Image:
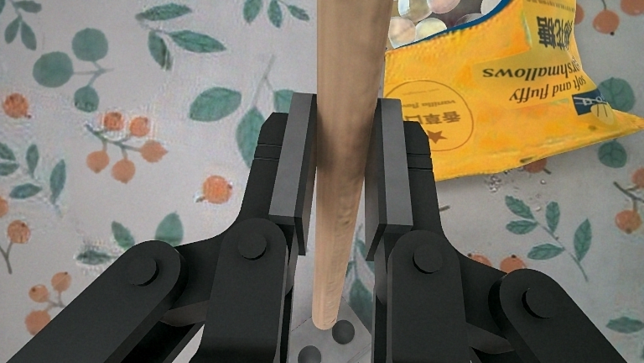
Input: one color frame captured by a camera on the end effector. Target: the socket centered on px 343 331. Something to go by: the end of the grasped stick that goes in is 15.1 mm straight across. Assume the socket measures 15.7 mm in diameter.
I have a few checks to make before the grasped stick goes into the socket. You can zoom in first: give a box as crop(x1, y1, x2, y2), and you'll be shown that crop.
crop(270, 263, 370, 363)
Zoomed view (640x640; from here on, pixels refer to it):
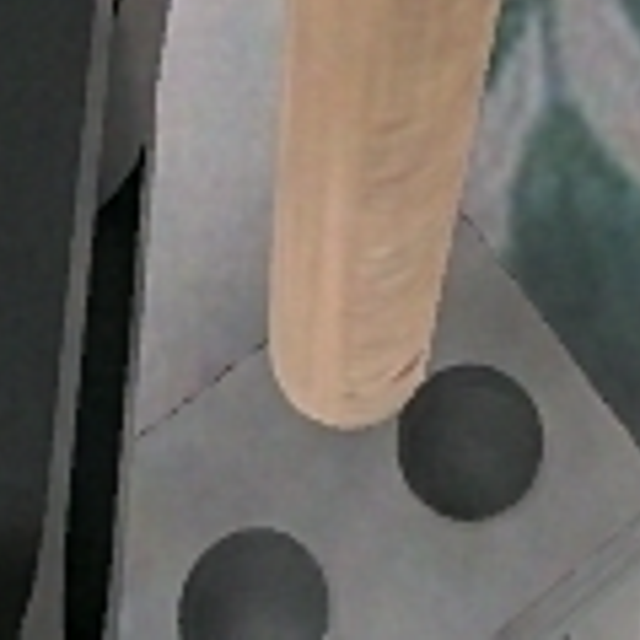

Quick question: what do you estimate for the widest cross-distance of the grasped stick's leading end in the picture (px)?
161 px

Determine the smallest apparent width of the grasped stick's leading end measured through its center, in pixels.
156 px

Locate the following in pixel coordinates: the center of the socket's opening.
(469, 440)

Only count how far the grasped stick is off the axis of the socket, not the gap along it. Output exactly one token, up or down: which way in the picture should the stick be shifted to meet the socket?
down

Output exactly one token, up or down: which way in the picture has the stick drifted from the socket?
up

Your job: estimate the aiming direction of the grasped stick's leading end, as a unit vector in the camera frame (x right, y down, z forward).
[-0.03, 0.65, 0.76]

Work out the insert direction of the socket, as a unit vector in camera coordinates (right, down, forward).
[0.09, 0.60, 0.80]

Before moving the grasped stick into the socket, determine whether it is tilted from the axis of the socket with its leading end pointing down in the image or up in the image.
down

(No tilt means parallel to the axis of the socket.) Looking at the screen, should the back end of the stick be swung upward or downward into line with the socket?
downward

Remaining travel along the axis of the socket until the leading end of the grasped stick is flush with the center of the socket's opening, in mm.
Can't tell exactly when looking along the axis: probably 12 to 38 mm. A look from the side would settle it.

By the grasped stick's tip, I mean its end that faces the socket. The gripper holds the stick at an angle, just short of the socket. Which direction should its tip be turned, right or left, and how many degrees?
Right, 7 degrees

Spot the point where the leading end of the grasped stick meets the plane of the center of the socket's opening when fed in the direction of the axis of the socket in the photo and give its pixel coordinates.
(374, 428)

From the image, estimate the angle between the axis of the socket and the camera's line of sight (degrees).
13°

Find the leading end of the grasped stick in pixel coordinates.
(349, 348)

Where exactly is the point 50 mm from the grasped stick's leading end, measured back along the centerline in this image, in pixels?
(369, 125)

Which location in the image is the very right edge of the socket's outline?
(544, 439)
